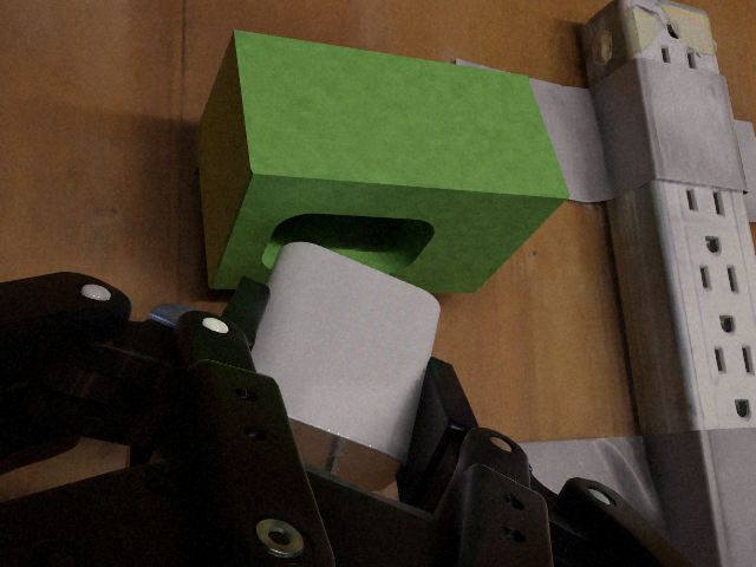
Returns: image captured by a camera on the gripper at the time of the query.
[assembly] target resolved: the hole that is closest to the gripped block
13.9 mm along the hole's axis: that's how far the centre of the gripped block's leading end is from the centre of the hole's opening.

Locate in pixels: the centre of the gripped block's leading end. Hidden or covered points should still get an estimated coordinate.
(352, 294)
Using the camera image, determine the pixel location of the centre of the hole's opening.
(348, 246)
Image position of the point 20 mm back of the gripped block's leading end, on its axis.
(331, 364)
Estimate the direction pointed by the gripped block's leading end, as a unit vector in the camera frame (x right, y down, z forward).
[0.22, -0.79, 0.57]
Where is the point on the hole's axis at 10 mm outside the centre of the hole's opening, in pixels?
(355, 281)
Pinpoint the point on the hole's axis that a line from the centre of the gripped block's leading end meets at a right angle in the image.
(357, 294)
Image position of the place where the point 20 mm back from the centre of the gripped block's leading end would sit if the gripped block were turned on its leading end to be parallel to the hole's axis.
(366, 369)
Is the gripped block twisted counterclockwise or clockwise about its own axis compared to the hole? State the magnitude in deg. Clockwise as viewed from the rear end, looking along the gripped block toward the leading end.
0°
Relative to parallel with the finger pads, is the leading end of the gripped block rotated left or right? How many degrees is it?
1° left
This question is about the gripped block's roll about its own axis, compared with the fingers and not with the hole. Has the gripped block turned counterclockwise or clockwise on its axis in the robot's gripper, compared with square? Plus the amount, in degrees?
0°
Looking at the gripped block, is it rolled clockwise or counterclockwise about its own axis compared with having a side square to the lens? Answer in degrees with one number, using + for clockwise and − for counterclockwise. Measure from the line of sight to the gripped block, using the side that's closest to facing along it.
11
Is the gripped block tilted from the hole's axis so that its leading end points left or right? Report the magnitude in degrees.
22° right
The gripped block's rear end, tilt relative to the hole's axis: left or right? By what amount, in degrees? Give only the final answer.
22° left
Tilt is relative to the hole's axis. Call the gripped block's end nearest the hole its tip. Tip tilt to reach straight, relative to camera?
10° toward the camera.
